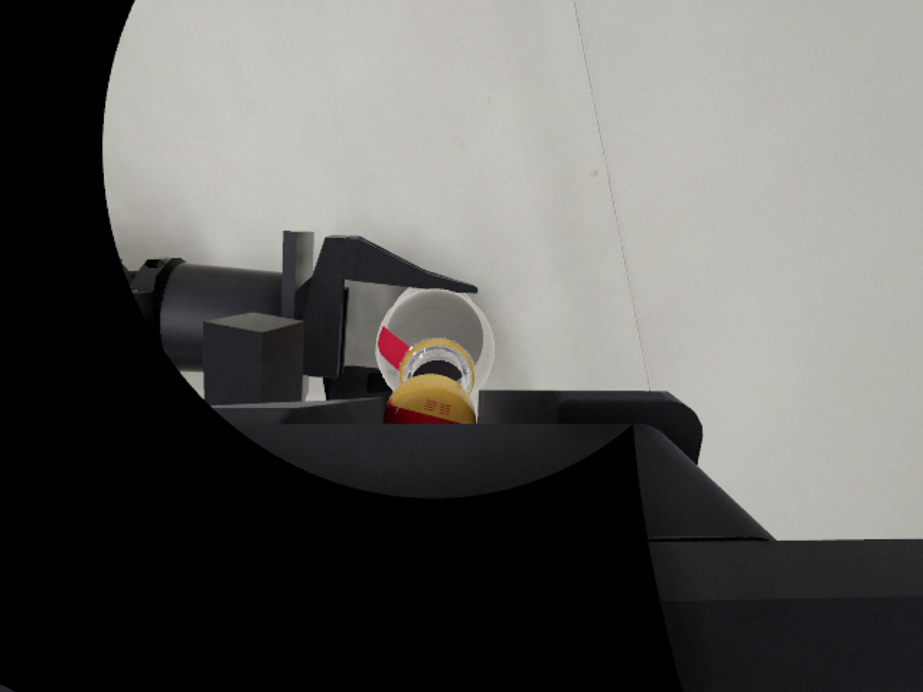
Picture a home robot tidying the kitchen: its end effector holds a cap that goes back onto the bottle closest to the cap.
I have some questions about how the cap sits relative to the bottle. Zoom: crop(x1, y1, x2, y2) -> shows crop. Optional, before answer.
crop(360, 310, 530, 480)
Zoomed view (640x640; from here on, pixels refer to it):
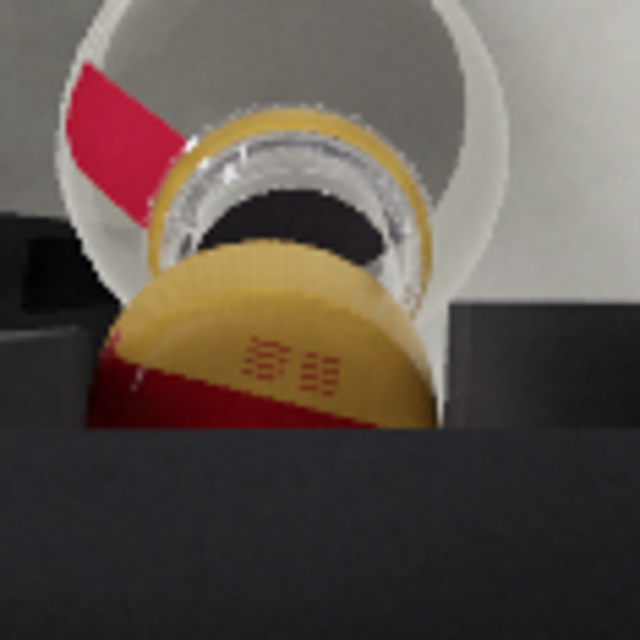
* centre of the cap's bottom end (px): (264, 401)
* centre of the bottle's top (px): (293, 291)
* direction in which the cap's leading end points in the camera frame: [-0.06, -0.24, 0.97]
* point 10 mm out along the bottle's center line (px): (294, 326)
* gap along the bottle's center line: 23.7 mm
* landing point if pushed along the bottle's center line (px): (266, 309)
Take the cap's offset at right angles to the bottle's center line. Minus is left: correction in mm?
2.7 mm
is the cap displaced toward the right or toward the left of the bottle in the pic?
toward the left
